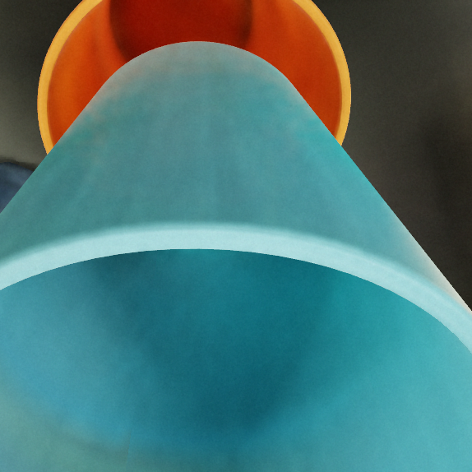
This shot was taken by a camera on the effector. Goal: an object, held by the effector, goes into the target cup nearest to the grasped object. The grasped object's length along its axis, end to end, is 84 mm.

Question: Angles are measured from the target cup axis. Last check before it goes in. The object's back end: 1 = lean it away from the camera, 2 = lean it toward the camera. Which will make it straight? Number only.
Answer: 1

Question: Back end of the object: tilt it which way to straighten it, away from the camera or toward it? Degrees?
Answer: Away from the camera, 2.0°

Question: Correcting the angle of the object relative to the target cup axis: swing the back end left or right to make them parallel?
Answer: Right

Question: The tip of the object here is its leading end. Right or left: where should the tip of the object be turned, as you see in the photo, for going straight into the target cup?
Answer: left

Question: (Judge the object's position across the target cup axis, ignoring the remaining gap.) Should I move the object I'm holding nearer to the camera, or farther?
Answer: I should move it nearer.

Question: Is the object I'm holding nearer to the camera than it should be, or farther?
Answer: It's farther than it should be.

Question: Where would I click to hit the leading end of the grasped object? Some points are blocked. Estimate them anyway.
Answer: (197, 152)

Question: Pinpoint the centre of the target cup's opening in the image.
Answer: (196, 124)

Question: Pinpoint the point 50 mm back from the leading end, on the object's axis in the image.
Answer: (196, 292)

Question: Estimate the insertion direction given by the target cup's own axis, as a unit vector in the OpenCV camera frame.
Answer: [-0.05, -0.63, 0.78]

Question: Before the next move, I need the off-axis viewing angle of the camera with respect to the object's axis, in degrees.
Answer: 29.2°

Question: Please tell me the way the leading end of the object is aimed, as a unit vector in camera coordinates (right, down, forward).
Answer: [0.02, -0.61, 0.79]

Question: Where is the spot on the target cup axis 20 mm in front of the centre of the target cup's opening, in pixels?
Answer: (201, 166)

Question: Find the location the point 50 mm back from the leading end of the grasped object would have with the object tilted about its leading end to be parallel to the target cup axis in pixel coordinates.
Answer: (216, 298)

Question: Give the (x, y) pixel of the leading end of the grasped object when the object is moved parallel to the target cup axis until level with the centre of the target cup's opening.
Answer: (195, 134)
